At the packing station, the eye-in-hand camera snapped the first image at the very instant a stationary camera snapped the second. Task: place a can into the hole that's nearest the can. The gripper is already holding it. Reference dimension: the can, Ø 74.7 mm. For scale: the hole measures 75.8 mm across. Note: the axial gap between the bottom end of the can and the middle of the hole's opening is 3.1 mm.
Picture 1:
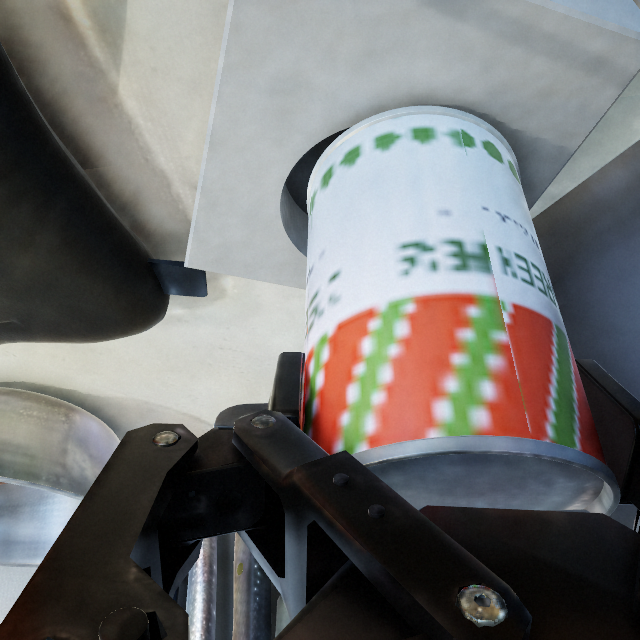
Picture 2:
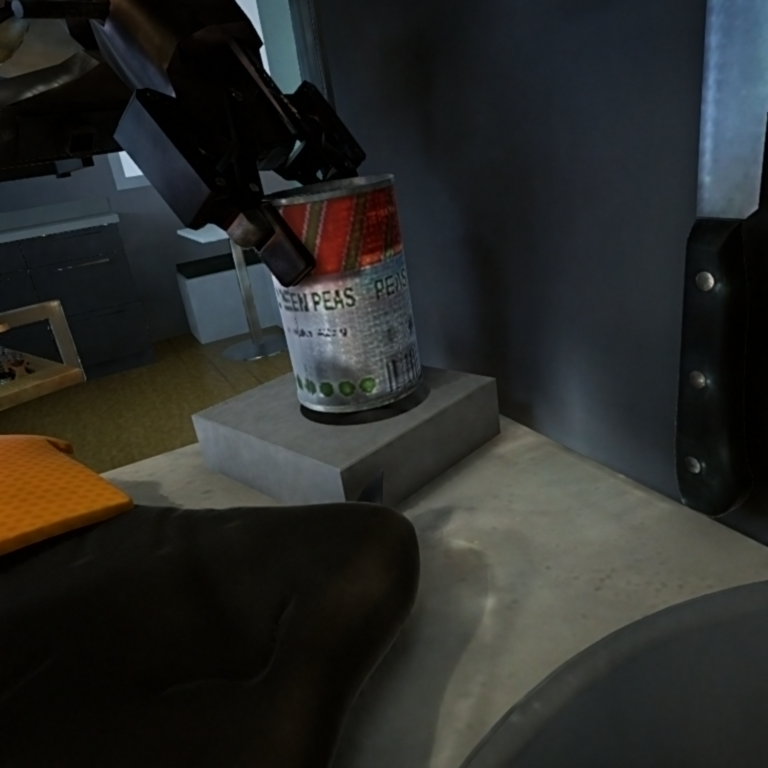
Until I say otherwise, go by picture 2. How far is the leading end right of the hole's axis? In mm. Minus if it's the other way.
-1.4
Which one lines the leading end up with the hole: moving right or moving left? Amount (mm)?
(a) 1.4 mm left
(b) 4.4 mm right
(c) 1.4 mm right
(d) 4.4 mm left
c
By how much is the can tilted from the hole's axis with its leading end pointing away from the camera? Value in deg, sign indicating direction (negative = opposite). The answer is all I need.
1.2
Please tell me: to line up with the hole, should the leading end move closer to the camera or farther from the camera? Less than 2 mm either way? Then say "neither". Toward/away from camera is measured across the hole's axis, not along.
Closer
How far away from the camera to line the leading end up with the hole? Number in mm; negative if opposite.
-12.4
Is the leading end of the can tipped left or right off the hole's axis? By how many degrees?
Right, 0.6°
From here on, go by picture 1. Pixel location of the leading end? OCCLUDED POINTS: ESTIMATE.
(410, 199)
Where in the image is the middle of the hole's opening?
(381, 210)
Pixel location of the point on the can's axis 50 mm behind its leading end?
(424, 308)
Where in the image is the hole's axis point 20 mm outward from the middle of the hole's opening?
(385, 248)
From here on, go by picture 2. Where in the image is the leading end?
(360, 384)
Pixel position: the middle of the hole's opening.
(365, 396)
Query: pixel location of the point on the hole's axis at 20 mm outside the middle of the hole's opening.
(359, 363)
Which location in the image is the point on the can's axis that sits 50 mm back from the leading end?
(345, 303)
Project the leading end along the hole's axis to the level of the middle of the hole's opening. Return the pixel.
(361, 389)
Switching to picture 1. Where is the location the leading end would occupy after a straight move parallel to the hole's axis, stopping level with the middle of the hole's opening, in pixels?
(409, 193)
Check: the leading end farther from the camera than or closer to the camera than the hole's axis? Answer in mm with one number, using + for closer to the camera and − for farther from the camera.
5.7
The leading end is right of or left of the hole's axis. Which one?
Right
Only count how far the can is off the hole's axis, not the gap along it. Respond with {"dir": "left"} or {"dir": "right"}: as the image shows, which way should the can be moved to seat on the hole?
{"dir": "left"}
